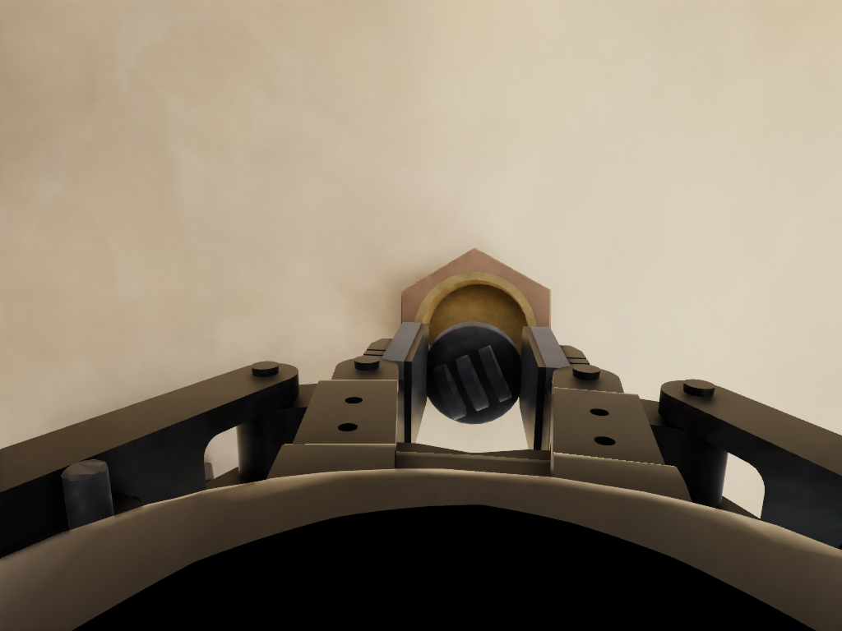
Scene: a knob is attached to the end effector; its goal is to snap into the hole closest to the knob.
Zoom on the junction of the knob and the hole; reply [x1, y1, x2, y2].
[280, 220, 590, 530]
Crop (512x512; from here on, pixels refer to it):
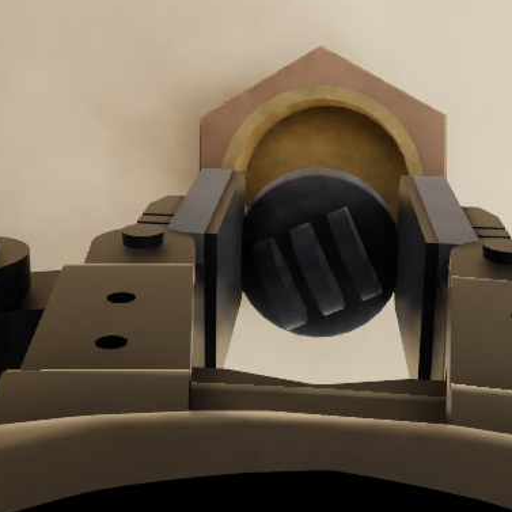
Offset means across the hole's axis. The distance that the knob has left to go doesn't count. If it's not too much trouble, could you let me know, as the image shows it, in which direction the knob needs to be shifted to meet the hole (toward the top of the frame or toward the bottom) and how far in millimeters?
Toward the top of the frame, 10 mm
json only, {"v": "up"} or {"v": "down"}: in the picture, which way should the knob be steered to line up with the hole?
{"v": "up"}
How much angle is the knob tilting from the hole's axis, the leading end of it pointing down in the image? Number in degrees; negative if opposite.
-12
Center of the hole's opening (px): (319, 187)
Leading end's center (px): (317, 245)
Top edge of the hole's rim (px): (319, 98)
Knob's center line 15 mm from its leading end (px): (317, 270)
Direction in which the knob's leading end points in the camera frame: [0.10, -0.17, 0.98]
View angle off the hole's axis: 5°
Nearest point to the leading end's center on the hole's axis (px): (317, 186)
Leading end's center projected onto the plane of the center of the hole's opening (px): (320, 244)
